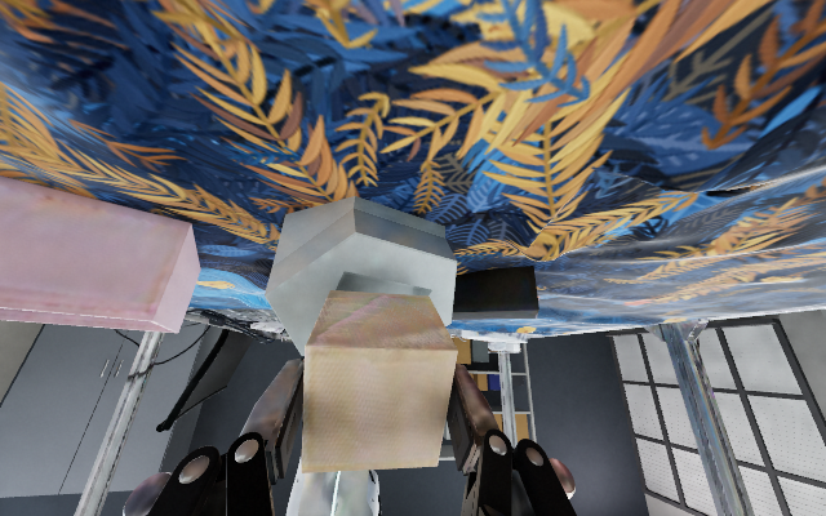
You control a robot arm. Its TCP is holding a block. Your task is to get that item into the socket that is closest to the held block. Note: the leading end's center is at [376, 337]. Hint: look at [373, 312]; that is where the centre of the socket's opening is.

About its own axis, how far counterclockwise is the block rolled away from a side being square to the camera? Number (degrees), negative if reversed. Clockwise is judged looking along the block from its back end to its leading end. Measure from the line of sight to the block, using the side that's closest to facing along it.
-6.0
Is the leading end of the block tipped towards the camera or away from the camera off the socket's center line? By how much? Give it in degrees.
26.1° away
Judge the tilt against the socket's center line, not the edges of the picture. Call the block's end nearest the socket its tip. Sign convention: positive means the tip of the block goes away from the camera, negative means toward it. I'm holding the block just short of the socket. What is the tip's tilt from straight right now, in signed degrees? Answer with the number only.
26.1
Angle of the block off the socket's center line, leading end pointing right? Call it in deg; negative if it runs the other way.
3.4
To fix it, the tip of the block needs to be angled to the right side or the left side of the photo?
It needs to be angled to the left side.
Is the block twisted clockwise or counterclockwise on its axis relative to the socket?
counterclockwise
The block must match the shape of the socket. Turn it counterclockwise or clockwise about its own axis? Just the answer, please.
clockwise
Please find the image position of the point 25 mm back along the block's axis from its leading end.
[377, 362]
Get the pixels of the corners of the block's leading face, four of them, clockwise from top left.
[329, 289], [429, 295], [417, 379], [325, 379]
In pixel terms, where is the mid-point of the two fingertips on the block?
[379, 363]
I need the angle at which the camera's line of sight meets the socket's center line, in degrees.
51.5
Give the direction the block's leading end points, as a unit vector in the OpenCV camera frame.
[-0.14, -0.24, 0.96]
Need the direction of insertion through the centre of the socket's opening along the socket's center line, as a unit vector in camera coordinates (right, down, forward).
[-0.22, -0.63, 0.74]
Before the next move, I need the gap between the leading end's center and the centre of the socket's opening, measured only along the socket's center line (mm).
19.8
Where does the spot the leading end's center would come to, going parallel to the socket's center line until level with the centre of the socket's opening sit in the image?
[373, 312]
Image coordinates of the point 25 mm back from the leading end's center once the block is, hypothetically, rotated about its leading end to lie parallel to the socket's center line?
[382, 376]
